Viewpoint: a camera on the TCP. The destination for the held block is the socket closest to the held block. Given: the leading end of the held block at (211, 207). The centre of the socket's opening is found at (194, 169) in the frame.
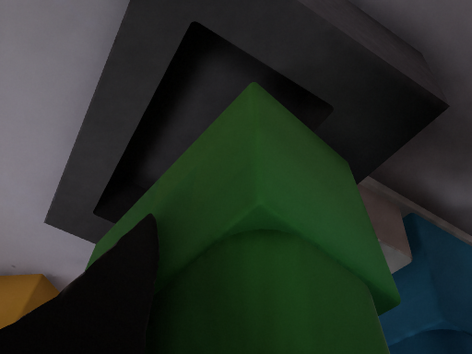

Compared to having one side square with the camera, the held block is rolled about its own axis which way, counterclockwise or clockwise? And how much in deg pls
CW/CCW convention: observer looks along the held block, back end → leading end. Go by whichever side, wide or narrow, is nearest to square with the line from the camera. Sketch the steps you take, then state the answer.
Across its leading end, its midline runs from (162, 174) to (255, 237)
Square to the camera, that would run from (150, 202) to (271, 213)
So it's rolled about 35° clockwise
=> Clockwise, 35°

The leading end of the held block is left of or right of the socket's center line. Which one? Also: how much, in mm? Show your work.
Leading end at (211, 207), socket at (194, 169)
Gap along the axis ≈ 6.3 mm
Pushed straight in, it lands at (215, 190)
Its miss has a component of 25.3 px right
Scale that way ≈ 4.0 px/mm
Offset = 25.3 / 4.0 = 6.3 mm
=> Right, 6.3 mm

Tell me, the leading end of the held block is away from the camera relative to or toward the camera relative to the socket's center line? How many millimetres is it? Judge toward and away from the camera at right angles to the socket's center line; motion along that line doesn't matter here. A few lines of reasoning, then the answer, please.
Leading end at (211, 207), socket at (194, 169)
Gap along the axis ≈ 6.3 mm
Pushed straight in, it lands at (215, 190)
Its miss has a component of 15.1 px away from the camera
Scale that way ≈ 2.88 px/mm
Offset = 15.1 / 2.88 = 5.2 mm
=> Away, 5.2 mm

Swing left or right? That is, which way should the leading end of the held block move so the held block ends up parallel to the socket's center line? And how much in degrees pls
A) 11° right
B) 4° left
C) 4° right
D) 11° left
C

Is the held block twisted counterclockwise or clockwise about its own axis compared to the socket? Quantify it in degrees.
Clockwise, 11°

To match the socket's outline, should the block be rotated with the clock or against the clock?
against

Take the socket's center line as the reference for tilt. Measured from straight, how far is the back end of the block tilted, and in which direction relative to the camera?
8°, toward the camera
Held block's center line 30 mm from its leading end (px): (200, 314)
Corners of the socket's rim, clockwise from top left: (192, 19), (336, 108), (195, 258), (92, 213)
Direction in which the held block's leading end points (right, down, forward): [0.01, -0.58, 0.81]
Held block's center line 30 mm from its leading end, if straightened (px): (186, 323)
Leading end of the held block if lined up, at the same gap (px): (189, 187)
